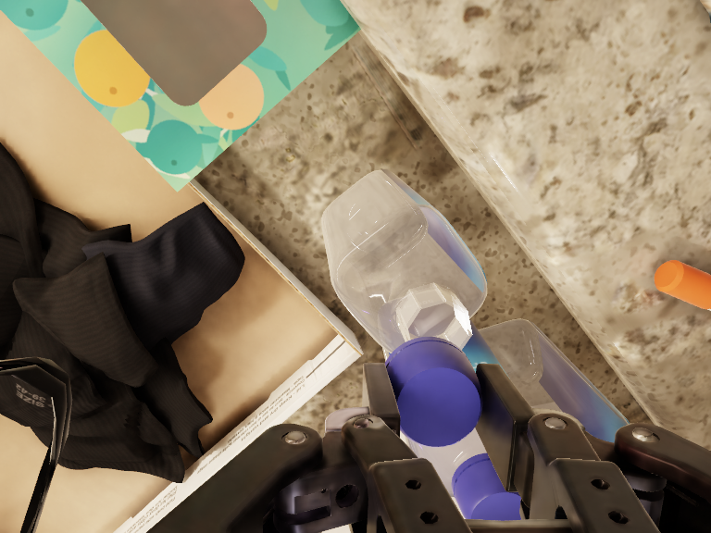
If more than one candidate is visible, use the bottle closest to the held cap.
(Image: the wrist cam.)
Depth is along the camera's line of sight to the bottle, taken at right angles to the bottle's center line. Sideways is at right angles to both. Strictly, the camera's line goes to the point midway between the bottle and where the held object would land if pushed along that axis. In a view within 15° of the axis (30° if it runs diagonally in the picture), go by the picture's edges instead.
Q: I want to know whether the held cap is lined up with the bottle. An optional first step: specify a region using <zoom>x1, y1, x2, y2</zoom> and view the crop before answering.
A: <zoom>300, 270, 500, 470</zoom>
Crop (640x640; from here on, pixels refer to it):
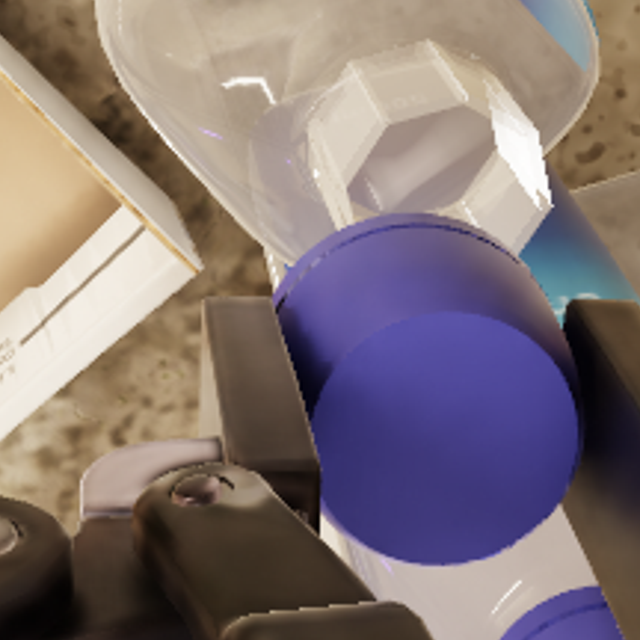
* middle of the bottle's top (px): (444, 197)
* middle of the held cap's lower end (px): (404, 353)
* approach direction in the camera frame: [-0.10, -0.32, 0.94]
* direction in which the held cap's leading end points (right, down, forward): [-0.04, -0.16, 0.99]
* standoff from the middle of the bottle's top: 0.0200 m
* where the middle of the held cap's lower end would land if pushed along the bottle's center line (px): (364, 263)
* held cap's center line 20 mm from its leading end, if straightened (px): (453, 464)

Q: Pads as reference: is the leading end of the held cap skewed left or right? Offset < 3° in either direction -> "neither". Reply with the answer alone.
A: neither

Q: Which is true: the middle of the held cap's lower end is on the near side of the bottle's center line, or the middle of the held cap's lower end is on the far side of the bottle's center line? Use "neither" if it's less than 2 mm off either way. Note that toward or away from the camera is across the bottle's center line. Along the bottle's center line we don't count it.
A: far side

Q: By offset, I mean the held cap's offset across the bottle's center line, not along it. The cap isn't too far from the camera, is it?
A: Yes, it is.

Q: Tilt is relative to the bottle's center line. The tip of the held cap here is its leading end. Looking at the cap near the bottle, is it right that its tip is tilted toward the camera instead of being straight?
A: No

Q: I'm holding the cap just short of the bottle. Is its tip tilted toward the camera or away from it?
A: Away from the camera.
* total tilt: 10°
